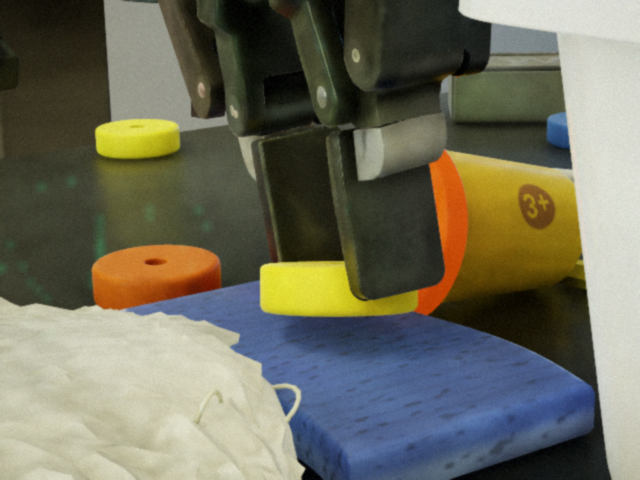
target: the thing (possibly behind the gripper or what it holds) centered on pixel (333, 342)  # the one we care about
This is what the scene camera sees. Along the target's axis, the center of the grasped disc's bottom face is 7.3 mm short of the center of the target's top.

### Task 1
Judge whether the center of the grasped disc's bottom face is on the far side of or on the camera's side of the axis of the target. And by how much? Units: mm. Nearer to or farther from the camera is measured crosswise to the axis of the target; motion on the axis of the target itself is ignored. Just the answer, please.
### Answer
far side, 0.9 mm

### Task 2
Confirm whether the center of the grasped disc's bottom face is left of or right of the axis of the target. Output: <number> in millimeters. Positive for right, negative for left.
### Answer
+1.3

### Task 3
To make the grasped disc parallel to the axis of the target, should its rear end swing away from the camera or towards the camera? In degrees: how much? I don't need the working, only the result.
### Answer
towards, 15°

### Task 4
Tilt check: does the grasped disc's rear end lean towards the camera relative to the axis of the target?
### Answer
no

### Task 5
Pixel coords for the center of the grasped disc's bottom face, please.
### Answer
(338, 310)

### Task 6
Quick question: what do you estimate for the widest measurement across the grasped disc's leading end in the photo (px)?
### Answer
157 px

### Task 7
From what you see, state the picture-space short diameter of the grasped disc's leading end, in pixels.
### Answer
12 px

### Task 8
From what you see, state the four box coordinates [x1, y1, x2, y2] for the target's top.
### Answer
[100, 262, 609, 462]

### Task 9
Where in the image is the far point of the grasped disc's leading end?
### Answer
(338, 305)

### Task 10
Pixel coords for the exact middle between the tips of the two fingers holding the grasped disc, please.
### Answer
(357, 290)

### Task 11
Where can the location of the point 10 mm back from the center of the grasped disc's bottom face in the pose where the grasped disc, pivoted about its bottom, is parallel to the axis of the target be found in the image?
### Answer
(338, 269)

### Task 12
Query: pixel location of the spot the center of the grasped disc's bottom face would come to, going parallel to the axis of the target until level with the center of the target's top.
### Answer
(339, 340)

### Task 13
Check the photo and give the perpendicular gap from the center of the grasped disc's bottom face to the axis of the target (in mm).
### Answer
1.6 mm
